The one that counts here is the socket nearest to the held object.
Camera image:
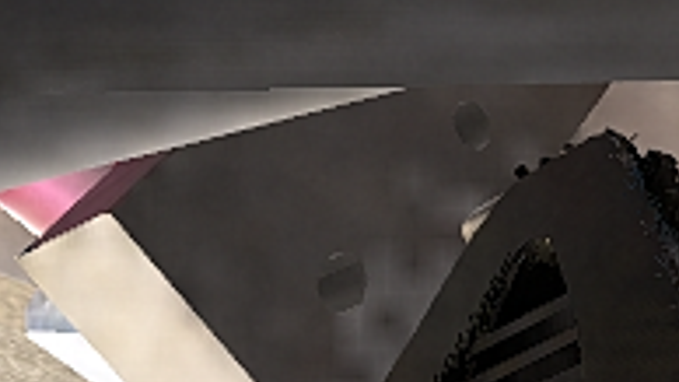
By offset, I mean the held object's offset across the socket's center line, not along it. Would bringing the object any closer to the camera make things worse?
No

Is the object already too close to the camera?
No
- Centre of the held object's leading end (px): (473, 231)
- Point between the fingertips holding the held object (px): (587, 178)
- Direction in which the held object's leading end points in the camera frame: [-0.73, 0.32, 0.60]
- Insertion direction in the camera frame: [-0.74, 0.33, 0.58]
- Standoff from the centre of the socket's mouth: 20.4 mm
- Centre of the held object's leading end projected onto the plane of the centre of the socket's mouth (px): (356, 278)
